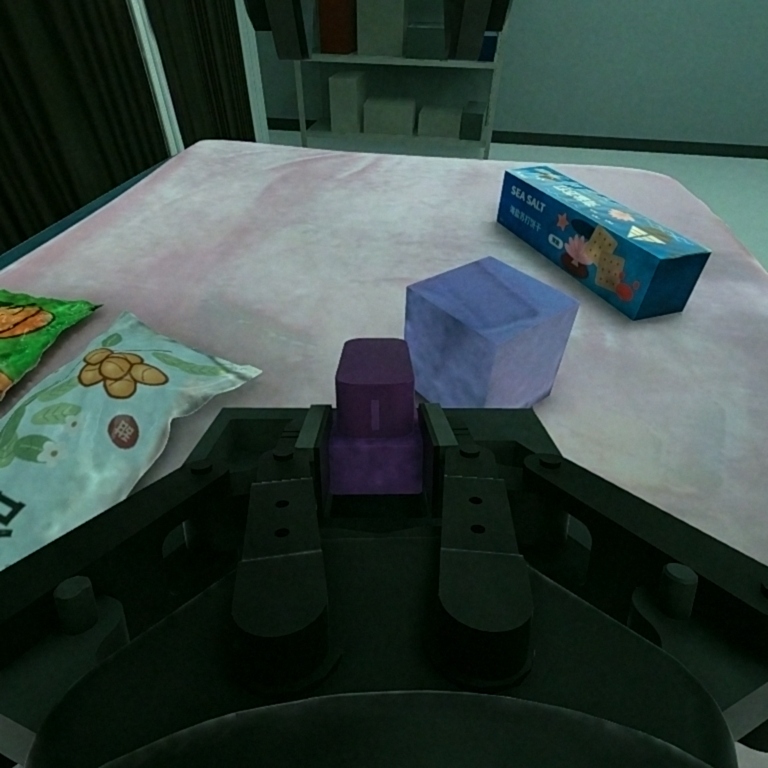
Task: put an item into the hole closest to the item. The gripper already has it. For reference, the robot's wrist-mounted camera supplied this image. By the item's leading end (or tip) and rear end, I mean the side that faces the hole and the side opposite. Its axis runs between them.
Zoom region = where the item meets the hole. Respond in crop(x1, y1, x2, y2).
crop(250, 300, 490, 540)
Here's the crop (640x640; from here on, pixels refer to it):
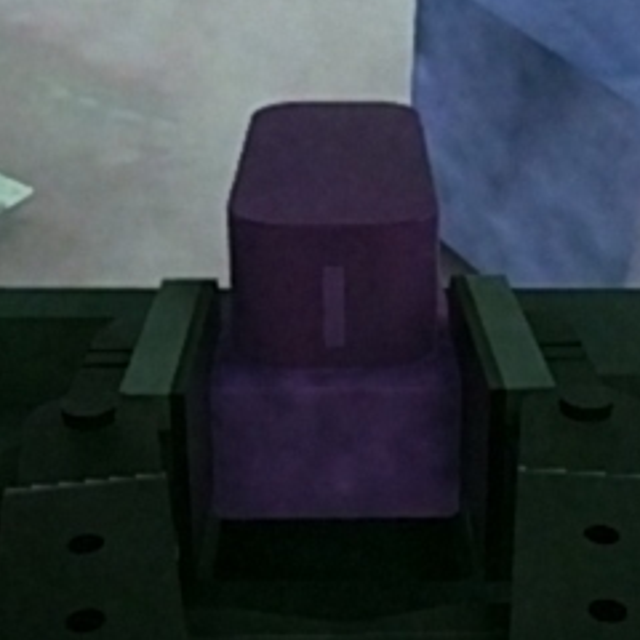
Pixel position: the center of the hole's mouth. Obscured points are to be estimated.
(335, 426)
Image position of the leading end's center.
(337, 396)
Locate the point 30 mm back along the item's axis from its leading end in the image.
(335, 200)
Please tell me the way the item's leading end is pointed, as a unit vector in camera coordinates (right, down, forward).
[0.01, 0.94, 0.34]
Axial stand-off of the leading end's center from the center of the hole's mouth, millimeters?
3.9 mm
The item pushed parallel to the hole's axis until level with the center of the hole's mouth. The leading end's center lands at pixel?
(337, 419)
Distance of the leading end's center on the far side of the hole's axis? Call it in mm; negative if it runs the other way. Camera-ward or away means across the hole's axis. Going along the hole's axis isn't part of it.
1.8
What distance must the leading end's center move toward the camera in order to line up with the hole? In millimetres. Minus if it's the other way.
1.8
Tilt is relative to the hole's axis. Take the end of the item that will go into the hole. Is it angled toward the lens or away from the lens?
Toward the lens
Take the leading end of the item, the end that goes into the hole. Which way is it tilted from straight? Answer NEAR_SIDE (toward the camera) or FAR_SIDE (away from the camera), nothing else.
NEAR_SIDE
